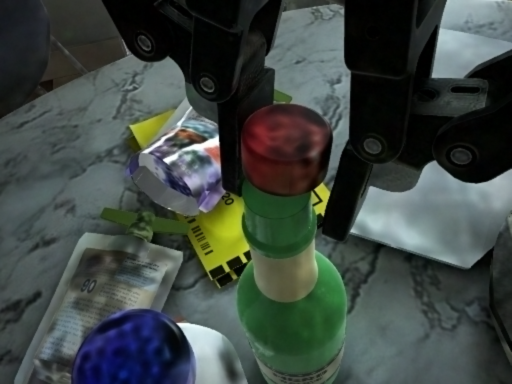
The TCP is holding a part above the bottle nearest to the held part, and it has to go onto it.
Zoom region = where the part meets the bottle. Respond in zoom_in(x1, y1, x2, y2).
zoom_in(200, 120, 370, 290)
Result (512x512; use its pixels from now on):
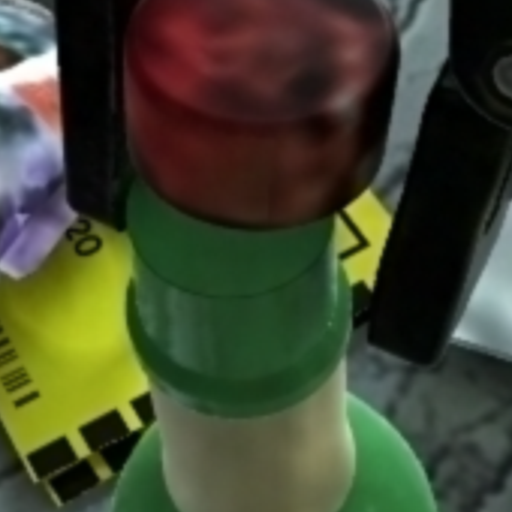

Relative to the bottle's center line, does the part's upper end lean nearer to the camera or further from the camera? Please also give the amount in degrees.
7° further

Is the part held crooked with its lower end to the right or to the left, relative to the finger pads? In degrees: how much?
2° right

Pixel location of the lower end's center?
(256, 133)

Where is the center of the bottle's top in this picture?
(230, 206)

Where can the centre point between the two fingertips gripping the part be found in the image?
(282, 229)

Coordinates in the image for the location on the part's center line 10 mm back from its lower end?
(259, 55)

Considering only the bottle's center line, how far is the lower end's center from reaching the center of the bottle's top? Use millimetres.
11 mm

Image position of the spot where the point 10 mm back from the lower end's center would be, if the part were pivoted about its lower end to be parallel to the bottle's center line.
(254, 65)

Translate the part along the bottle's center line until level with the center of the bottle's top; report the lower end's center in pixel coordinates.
(257, 201)

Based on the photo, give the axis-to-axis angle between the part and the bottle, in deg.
8
